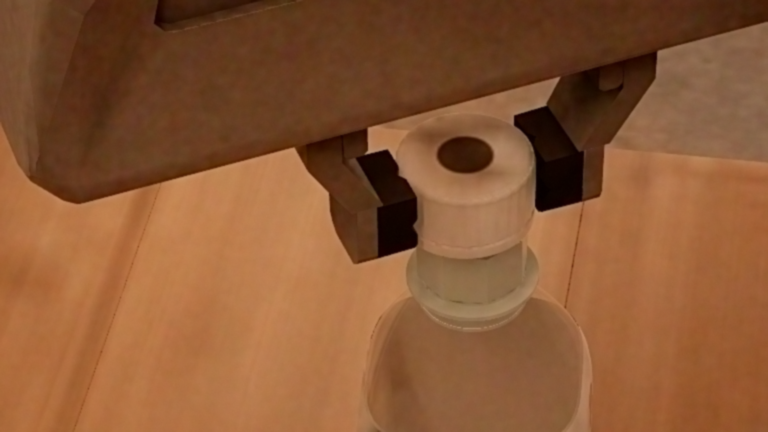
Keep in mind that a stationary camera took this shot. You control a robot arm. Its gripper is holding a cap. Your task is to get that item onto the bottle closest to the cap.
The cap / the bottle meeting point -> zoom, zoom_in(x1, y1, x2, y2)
zoom_in(350, 110, 560, 320)
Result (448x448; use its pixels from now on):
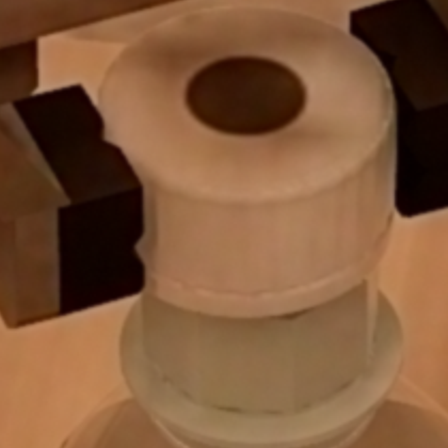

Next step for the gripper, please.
Shift the cap 1.4 mm to the right. Then push it straight on.
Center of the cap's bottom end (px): (245, 220)
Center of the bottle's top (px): (259, 237)
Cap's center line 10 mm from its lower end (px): (246, 149)
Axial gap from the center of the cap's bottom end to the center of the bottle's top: 3.3 mm
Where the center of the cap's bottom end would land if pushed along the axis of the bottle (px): (246, 242)
